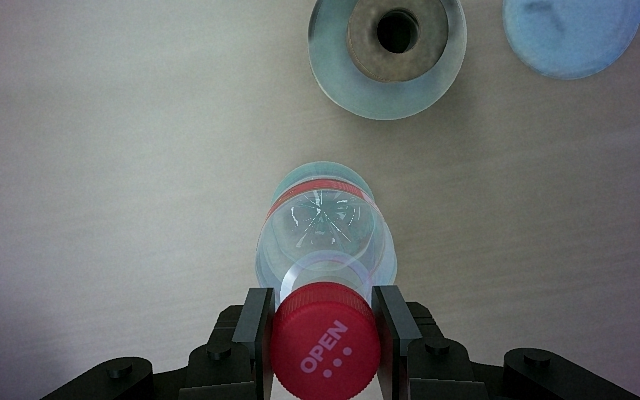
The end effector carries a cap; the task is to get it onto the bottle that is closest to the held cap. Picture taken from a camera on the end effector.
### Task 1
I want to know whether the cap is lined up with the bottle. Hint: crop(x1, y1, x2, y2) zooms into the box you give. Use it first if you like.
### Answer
crop(220, 170, 450, 400)
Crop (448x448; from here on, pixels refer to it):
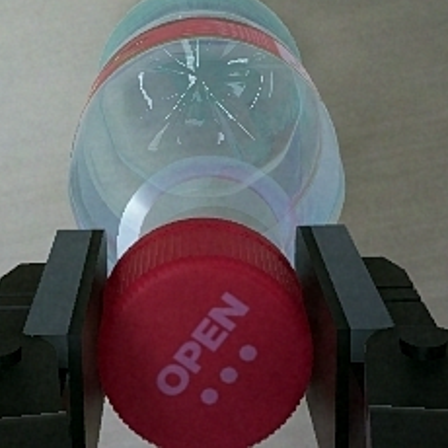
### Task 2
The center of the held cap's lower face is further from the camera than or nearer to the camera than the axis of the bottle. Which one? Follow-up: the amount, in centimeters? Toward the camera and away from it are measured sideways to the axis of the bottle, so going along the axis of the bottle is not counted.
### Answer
0.24 cm nearer
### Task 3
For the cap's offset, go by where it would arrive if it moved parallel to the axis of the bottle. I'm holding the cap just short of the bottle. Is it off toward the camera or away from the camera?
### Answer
It's off toward the camera.
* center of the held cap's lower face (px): (202,314)
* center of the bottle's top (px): (209,246)
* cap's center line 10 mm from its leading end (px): (204,345)
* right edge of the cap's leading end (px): (304,308)
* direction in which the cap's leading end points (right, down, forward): [-0.02, -0.18, 0.98]
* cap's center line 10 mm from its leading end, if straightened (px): (204,345)
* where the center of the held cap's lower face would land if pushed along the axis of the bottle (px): (200,234)
